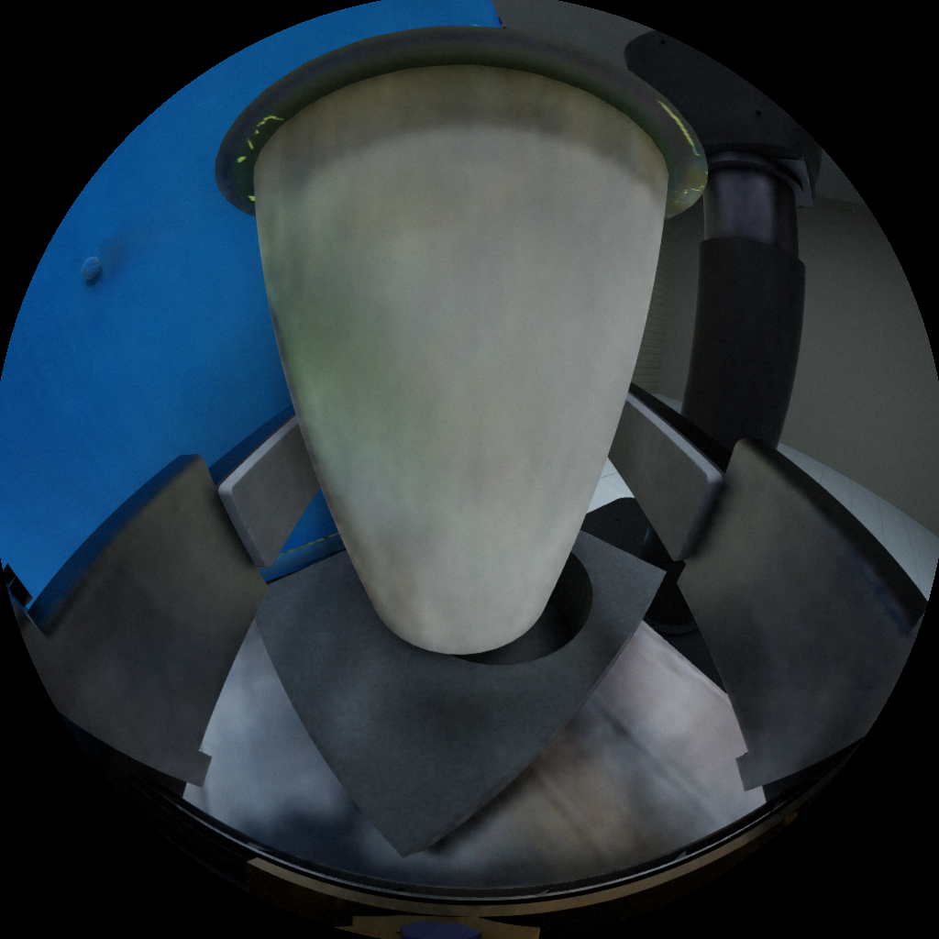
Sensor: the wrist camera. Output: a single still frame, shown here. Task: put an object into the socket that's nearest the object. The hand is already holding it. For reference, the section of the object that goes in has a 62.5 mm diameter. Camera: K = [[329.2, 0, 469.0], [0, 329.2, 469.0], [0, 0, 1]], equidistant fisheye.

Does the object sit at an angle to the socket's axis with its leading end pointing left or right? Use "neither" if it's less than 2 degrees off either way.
neither
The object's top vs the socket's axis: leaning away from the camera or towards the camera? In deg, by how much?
towards, 1 degree
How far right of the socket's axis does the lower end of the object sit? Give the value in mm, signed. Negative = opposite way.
-11.8
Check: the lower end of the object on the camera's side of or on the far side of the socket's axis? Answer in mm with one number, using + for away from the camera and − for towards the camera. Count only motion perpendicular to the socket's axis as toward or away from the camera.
-4.3
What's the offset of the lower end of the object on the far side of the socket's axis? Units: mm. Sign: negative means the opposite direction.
-4.3
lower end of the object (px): [459, 582]
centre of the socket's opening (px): [497, 580]
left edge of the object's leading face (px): [376, 576]
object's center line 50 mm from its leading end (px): [458, 428]
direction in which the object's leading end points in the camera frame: [-0.01, 0.89, 0.46]
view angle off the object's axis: 43 degrees
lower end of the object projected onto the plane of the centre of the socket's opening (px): [459, 589]
